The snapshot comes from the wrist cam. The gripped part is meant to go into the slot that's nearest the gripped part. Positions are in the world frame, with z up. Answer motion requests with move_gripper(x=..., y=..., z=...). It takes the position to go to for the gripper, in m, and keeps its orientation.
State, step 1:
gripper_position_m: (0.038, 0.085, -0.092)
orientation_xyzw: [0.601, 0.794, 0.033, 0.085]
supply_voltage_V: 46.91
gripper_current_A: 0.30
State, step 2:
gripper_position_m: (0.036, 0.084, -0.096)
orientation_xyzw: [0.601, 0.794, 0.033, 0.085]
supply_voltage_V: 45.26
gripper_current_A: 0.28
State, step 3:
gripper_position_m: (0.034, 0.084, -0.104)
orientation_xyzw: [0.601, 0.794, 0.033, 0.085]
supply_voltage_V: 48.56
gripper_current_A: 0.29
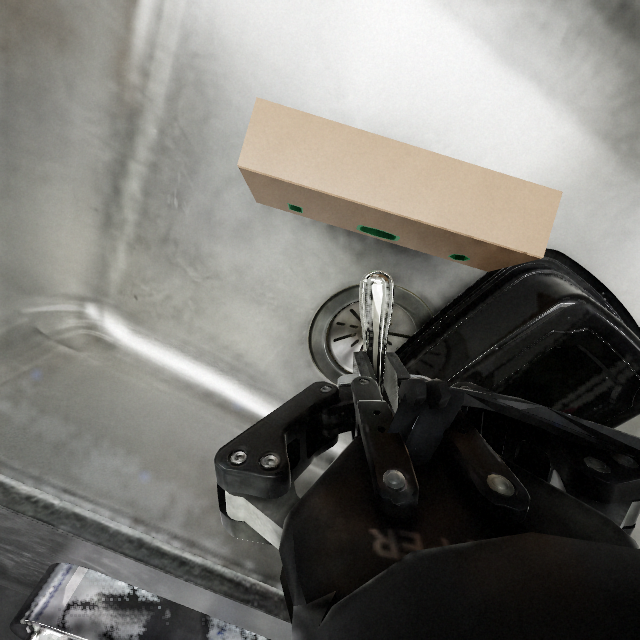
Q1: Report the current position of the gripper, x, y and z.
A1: (0.034, 0.084, -0.104)

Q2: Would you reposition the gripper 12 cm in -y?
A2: move_gripper(x=0.034, y=-0.036, z=-0.104)
